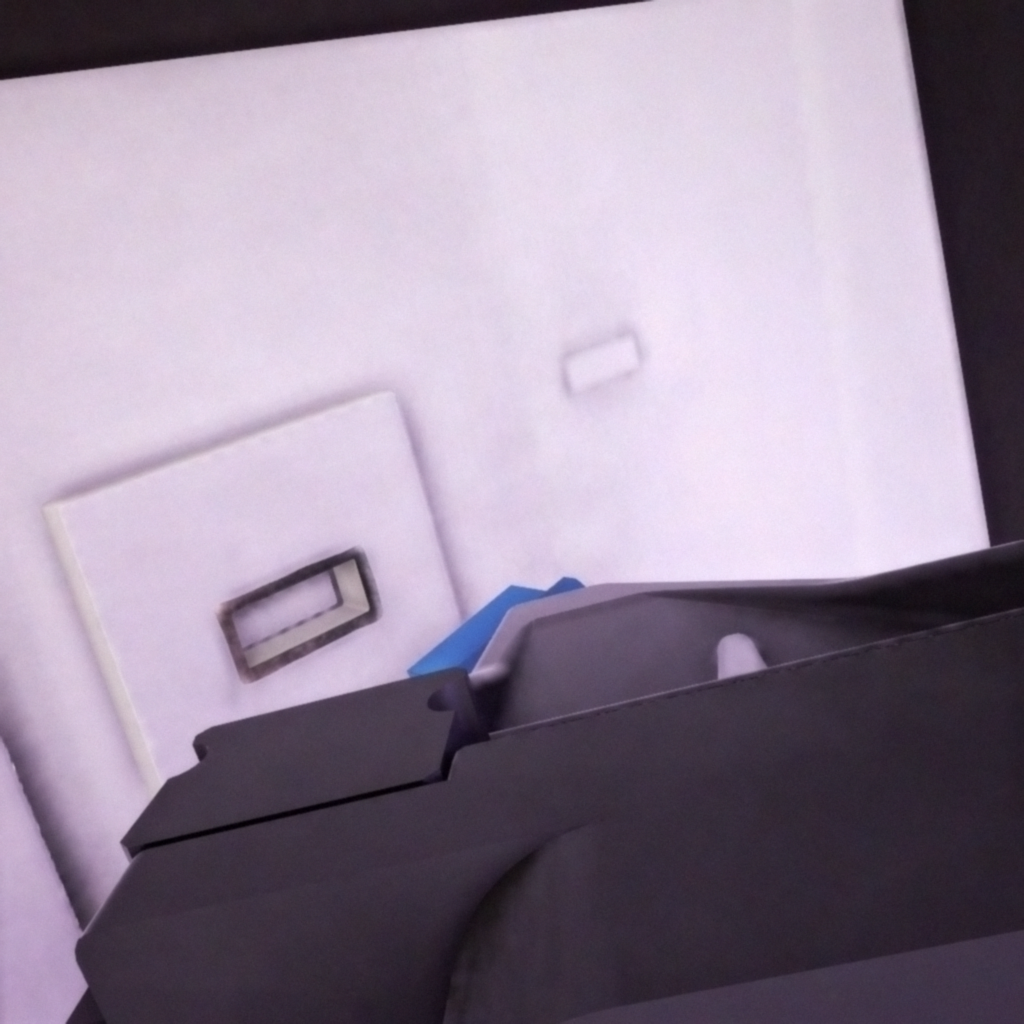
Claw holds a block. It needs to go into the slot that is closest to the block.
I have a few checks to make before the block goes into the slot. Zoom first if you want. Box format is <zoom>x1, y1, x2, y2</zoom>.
<zoom>80, 380, 630, 930</zoom>
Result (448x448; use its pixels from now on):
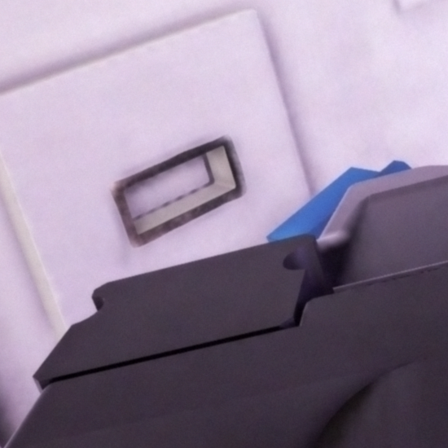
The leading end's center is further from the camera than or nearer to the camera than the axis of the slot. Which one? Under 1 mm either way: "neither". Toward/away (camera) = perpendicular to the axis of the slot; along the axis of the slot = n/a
Further
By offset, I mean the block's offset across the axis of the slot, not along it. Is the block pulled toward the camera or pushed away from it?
pushed
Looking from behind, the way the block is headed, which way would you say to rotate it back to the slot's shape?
Clockwise.
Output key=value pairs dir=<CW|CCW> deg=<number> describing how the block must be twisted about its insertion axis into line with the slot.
dir=CW deg=11
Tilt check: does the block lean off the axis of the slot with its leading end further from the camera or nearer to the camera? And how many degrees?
1 deg nearer
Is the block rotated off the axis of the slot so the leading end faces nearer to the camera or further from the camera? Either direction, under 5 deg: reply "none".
none
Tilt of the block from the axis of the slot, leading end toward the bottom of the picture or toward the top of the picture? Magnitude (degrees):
0 deg
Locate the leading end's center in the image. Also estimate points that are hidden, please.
(318, 218)
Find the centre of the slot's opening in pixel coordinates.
(183, 188)
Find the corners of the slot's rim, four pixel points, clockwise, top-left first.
(121, 190), (225, 143), (239, 188), (138, 237)
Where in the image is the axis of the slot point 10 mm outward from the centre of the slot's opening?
(211, 195)
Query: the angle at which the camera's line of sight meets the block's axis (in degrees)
37
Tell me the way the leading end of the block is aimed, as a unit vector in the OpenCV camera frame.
[-0.61, -0.05, 0.79]
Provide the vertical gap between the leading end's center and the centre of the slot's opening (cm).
2.69
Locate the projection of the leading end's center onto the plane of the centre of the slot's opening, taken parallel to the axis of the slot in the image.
(230, 197)
